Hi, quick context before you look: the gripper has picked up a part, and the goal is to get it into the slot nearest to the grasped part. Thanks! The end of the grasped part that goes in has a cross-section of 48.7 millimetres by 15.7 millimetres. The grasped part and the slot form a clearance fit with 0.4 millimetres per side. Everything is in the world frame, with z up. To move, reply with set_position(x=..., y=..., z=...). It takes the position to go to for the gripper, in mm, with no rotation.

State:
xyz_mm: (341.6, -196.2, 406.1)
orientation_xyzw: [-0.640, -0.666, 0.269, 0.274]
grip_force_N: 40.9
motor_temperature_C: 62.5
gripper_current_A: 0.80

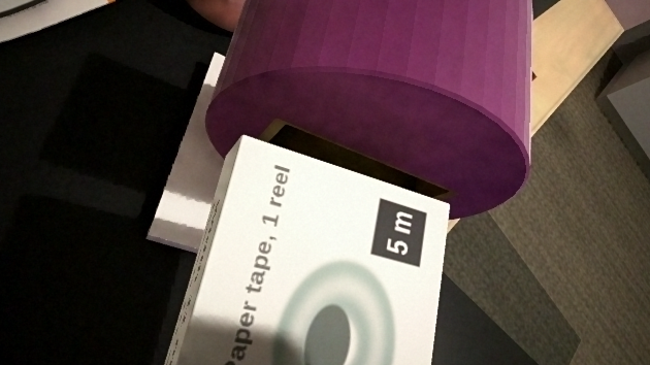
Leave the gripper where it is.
set_position(x=341.6, y=-196.2, z=406.1)
